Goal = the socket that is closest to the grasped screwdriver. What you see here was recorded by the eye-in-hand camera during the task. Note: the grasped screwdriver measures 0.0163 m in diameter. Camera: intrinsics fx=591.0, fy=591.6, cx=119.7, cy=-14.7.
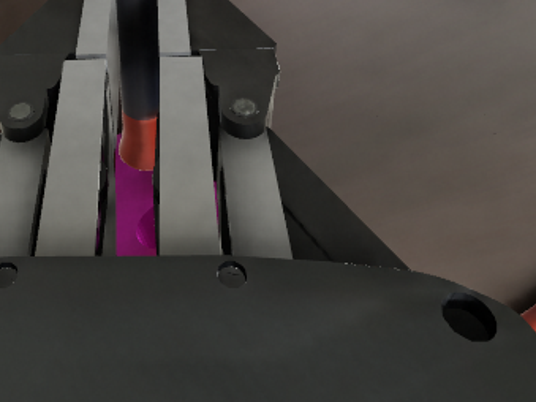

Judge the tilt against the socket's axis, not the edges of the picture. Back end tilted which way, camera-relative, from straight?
Toward the camera.

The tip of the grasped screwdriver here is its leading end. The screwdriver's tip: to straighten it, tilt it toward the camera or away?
Toward, by 16°.

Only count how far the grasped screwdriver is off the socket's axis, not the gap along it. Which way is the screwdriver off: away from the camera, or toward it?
away

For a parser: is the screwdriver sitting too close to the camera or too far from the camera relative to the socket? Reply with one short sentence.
It is too far from the camera.

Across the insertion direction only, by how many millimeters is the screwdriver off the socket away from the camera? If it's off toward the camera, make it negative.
+18.2 mm

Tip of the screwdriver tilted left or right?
Left

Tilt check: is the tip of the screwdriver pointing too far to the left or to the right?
left

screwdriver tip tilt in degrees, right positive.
-15
